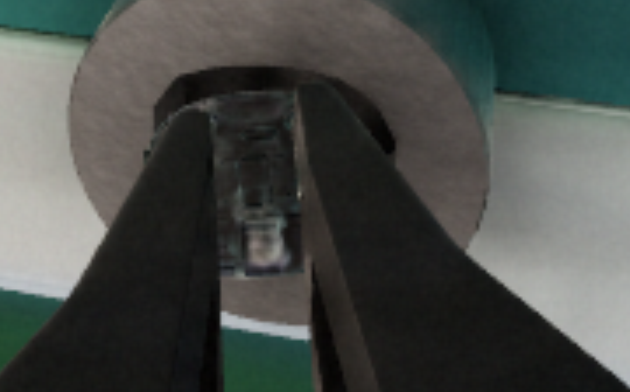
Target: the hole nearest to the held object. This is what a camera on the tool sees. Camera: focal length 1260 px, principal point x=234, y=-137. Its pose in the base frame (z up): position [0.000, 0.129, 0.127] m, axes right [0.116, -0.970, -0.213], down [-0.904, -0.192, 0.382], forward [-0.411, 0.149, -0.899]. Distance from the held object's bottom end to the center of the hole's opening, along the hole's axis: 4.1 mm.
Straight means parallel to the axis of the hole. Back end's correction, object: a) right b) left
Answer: b

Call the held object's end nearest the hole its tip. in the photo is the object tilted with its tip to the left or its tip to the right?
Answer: left

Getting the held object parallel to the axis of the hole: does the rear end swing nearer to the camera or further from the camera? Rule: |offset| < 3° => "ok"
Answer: further

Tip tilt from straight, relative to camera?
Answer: 12° away from the camera.

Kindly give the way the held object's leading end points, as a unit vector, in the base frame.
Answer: [-0.17, 0.21, -0.96]

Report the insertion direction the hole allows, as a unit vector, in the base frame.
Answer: [0.00, 0.00, -1.00]
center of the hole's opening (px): x=270, y=159
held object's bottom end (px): x=259, y=184
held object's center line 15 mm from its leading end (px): x=265, y=265
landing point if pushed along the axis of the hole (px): x=267, y=160
